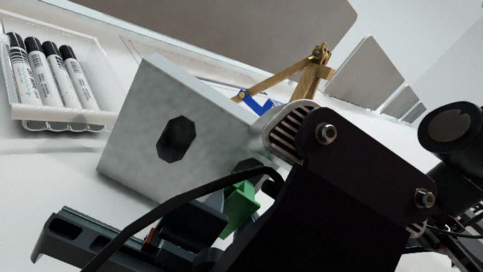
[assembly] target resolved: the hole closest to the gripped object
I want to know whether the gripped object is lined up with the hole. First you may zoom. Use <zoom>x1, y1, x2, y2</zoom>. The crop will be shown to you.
<zoom>190, 150, 290, 250</zoom>
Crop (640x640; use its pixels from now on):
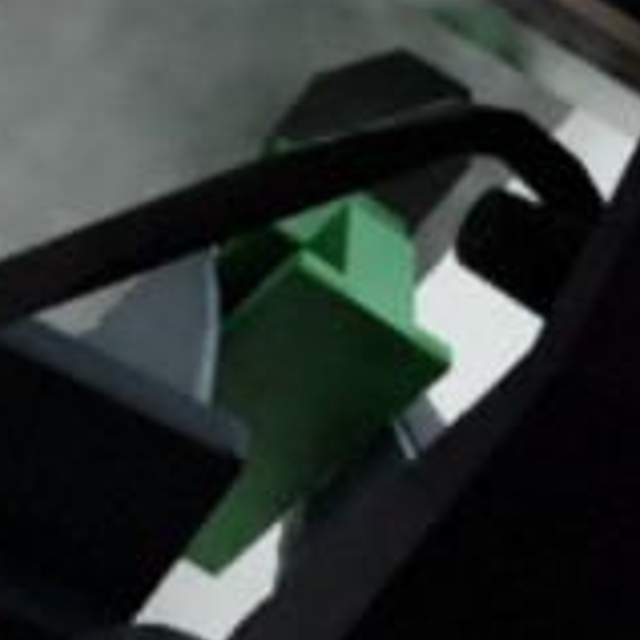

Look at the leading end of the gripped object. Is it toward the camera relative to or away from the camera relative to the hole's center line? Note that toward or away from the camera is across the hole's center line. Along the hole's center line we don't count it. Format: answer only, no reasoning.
Away

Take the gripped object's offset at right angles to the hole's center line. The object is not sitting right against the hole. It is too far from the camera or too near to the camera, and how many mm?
Too far from the camera, by 7.0 mm.

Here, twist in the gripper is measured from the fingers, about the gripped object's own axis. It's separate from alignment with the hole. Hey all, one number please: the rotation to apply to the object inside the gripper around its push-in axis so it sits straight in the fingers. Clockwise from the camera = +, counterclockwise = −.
-7°

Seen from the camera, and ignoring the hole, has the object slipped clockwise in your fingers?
Yes

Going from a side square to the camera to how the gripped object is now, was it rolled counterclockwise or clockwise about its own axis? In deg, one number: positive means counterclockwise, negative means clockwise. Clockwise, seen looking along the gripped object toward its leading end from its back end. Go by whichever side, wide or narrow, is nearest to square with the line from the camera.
-32

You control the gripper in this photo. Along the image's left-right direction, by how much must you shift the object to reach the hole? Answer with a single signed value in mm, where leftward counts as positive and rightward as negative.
-6.6 mm
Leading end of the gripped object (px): x=278, y=242
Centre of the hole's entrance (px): x=339, y=188
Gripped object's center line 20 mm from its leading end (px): x=265, y=348
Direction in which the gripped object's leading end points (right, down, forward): [0.05, -0.44, 0.89]
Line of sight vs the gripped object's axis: 38 degrees
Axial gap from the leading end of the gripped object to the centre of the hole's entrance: 0.0043 m
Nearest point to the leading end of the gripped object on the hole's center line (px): x=336, y=209
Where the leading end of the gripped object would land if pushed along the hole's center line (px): x=282, y=222
